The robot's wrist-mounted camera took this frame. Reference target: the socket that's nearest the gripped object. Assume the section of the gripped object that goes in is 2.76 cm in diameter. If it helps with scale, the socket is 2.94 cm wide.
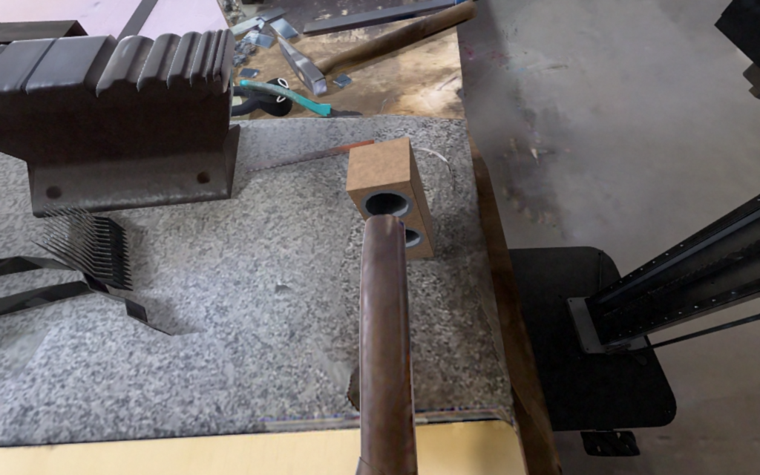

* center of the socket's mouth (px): [386, 206]
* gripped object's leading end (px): [384, 224]
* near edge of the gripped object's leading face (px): [385, 213]
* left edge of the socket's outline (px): [365, 205]
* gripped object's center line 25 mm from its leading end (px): [384, 259]
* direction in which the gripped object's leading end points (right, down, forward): [0.02, -0.87, 0.50]
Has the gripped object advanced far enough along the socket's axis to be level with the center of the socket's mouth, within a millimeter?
no
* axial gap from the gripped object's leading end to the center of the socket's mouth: 15 mm
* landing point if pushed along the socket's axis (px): [385, 205]
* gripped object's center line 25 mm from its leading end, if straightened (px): [384, 259]
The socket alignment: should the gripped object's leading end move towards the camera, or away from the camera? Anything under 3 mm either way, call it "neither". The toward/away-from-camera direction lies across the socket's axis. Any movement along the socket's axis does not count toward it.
neither
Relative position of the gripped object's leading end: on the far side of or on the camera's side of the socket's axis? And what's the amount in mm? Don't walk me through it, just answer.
1 mm to the camera's side
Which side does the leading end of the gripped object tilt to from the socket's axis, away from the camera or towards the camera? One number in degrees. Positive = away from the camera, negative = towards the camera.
0
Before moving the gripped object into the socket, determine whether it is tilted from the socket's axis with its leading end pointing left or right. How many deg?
1° left
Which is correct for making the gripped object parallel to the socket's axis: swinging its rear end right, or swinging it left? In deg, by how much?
1° left
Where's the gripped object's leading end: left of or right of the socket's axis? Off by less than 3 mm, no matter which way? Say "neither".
neither
